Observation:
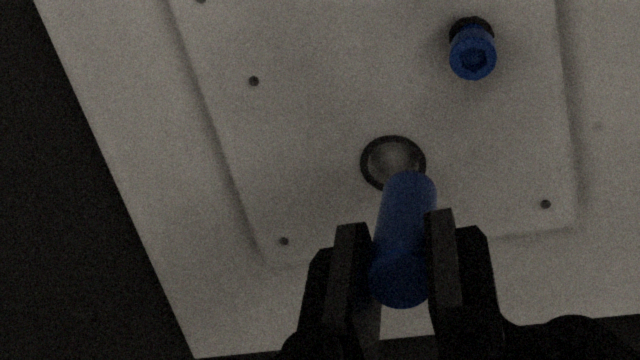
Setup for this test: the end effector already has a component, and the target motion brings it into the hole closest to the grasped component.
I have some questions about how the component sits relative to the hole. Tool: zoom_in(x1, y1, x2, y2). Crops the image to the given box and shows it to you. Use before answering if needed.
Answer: zoom_in(200, 60, 500, 360)
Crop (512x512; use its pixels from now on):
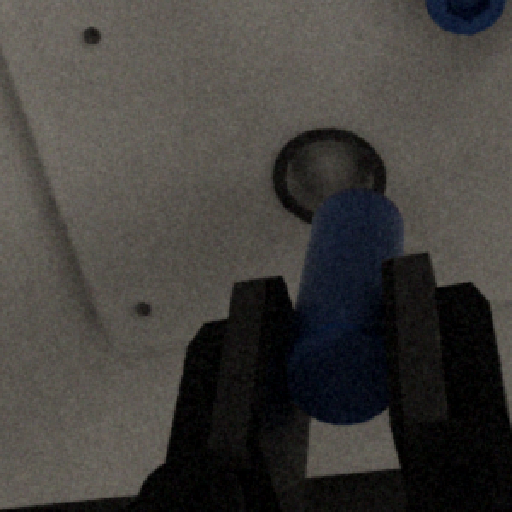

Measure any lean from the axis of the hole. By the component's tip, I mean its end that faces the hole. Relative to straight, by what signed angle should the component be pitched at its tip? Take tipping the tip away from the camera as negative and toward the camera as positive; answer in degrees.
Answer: +8°

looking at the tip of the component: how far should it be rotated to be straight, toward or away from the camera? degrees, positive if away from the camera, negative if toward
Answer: -8°

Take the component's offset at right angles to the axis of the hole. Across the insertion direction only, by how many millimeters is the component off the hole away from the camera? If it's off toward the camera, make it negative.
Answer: -5 mm

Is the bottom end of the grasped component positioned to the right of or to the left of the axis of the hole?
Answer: Right

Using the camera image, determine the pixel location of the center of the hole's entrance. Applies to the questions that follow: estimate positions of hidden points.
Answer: (329, 179)

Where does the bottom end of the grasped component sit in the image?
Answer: (357, 229)

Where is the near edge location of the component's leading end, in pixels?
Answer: (363, 186)

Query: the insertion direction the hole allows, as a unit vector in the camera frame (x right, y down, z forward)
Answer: [0.15, -0.50, 0.85]

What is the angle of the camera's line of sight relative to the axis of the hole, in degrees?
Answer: 29

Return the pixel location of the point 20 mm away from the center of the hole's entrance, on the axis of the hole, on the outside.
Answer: (321, 233)

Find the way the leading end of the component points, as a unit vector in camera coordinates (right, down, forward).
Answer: [0.14, -0.38, 0.91]

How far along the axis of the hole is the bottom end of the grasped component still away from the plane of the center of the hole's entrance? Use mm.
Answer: 25 mm

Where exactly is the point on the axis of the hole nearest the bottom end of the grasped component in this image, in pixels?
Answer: (319, 249)

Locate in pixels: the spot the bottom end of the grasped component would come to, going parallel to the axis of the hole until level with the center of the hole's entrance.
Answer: (364, 159)
